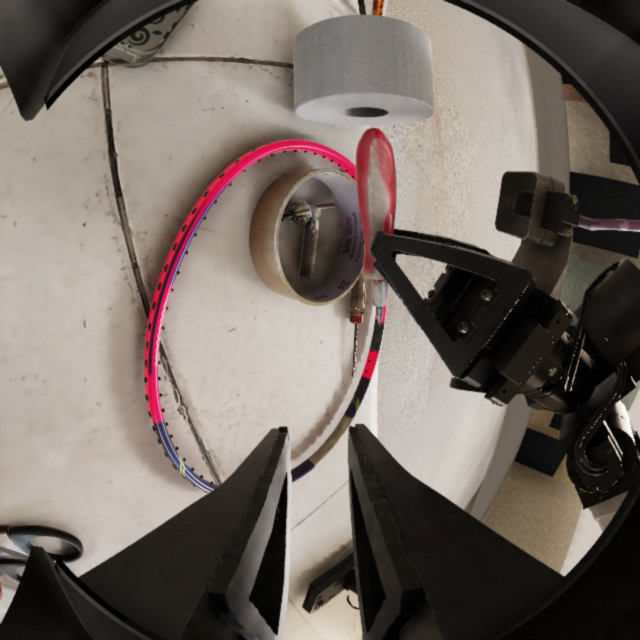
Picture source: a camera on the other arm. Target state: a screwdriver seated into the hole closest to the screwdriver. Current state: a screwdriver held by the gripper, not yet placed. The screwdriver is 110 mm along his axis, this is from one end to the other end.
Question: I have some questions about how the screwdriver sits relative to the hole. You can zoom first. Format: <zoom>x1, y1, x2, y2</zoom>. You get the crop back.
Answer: <zoom>270, 30, 490, 250</zoom>
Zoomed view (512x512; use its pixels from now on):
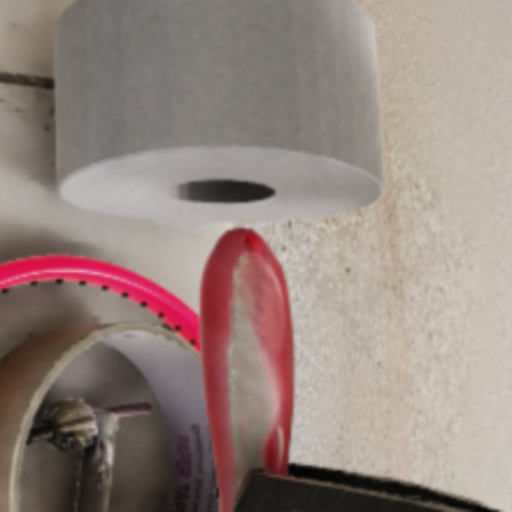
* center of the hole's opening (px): [221, 192]
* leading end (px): [239, 229]
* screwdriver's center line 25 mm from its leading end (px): [246, 338]
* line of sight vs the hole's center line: 76.6 degrees
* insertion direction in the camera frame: [-0.03, -0.92, -0.39]
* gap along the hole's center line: 12 mm
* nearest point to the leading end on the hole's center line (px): [222, 240]
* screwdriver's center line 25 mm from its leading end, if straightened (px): [241, 338]
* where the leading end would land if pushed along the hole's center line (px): [238, 176]
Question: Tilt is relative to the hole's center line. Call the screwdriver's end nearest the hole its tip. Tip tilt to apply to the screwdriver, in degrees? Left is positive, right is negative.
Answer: -2.5°
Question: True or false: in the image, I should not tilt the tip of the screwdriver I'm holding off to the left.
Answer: True
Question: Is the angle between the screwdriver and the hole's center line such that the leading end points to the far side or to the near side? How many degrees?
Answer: 1.1 degrees to the near side
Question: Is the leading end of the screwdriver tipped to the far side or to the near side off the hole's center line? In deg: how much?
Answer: 1.1 degrees to the near side
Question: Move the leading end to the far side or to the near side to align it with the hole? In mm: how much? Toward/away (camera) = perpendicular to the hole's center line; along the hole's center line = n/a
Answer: Hard to tell from this view: somewhere between 14 mm to the far side and 25 mm to the far side. A closer look or another angle would help.
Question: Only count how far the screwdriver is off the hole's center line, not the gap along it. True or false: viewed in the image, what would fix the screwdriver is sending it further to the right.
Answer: False
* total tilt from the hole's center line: 2.7 degrees
